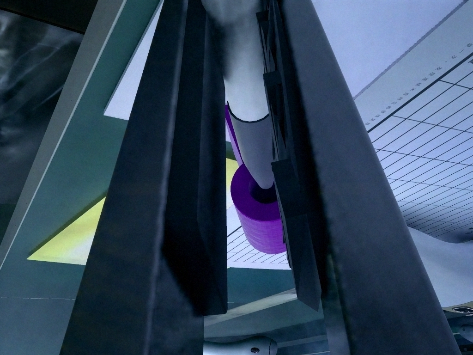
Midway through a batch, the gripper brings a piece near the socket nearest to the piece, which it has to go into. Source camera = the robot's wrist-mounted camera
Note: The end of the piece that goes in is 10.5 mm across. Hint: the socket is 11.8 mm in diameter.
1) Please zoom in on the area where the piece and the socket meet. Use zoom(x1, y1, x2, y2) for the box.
zoom(190, 110, 310, 230)
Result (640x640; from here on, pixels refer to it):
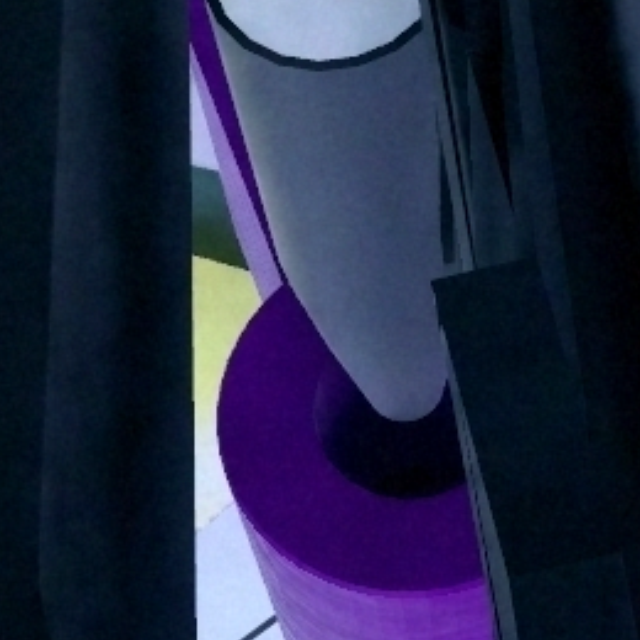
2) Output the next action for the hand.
It's lined up and straight, so guide it straight in.
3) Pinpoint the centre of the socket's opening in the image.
(409, 407)
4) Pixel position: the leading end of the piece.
(405, 387)
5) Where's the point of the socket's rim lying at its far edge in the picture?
(395, 320)
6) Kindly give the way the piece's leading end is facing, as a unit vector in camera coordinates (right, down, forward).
[0.13, 0.37, 0.92]
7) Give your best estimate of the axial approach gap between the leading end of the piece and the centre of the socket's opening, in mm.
2.7
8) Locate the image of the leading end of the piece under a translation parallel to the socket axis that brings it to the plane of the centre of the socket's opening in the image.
(408, 404)
